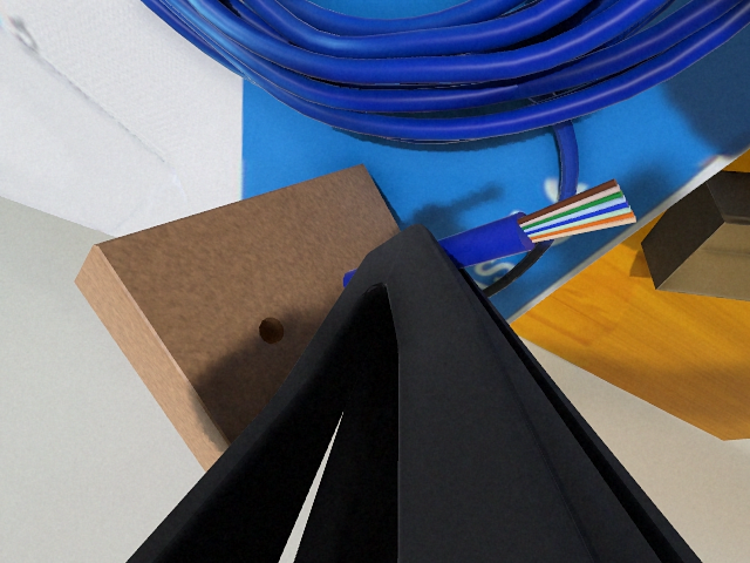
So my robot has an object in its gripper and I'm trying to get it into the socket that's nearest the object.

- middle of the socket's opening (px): (271, 330)
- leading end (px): (353, 283)
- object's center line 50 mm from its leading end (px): (582, 214)
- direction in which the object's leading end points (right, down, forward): [-0.66, 0.19, 0.72]
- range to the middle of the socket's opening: 11.1 cm
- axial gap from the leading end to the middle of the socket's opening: 34 mm
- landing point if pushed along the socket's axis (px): (276, 318)

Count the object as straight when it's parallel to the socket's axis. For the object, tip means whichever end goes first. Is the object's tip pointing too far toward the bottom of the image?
No

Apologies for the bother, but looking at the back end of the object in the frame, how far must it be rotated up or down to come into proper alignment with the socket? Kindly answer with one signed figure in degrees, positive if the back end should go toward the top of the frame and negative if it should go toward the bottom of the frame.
+5.3°

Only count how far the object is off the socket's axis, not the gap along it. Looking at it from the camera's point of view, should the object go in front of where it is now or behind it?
front

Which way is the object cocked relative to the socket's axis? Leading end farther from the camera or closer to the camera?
farther

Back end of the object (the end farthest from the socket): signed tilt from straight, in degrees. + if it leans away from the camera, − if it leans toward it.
-6.1°
